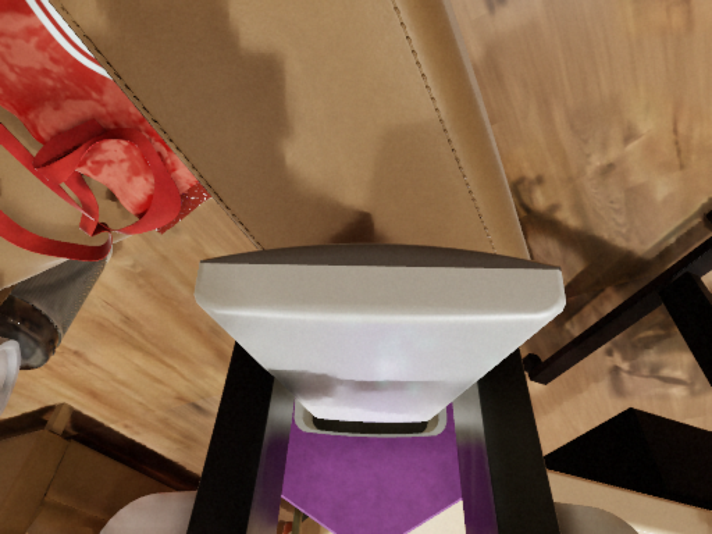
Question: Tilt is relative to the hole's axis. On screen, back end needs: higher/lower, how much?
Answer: Lower, 3°
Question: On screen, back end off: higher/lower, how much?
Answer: Higher, 3°
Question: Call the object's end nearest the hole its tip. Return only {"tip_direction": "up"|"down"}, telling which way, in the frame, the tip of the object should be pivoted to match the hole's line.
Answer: {"tip_direction": "up"}
